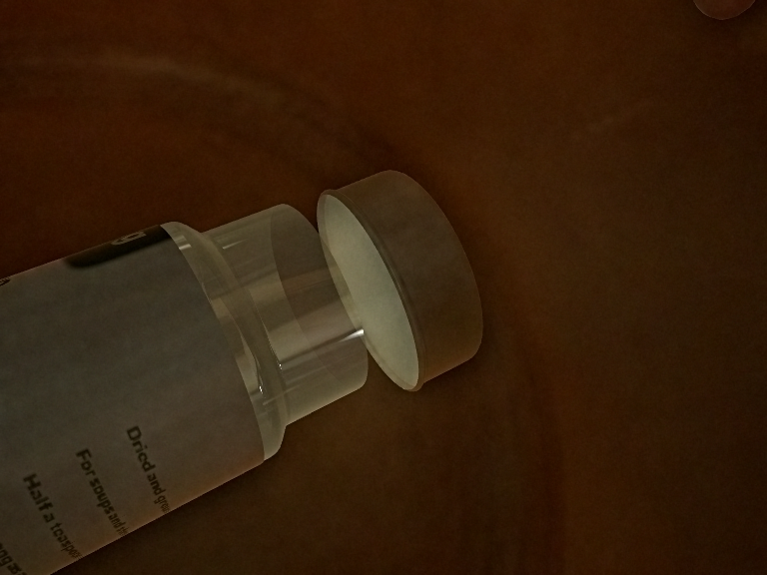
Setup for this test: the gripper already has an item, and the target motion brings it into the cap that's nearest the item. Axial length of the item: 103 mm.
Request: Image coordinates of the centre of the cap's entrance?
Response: (365, 293)
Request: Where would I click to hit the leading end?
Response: (315, 298)
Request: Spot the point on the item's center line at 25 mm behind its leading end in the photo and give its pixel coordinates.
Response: (183, 356)
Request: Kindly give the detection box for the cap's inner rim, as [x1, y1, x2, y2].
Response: [318, 194, 420, 388]
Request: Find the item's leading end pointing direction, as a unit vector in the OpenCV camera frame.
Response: [0.84, -0.38, 0.39]
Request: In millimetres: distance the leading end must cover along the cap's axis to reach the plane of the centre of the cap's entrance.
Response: 9.2 mm
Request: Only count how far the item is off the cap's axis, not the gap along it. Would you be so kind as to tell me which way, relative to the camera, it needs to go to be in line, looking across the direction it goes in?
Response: Away from the camera
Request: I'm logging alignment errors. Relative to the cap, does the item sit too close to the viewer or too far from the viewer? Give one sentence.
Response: It sits too close to the viewer.
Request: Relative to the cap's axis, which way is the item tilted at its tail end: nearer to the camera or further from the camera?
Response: nearer
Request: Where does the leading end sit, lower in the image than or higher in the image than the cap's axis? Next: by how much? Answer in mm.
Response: 2.9 mm higher
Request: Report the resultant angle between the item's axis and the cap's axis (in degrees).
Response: 6.5
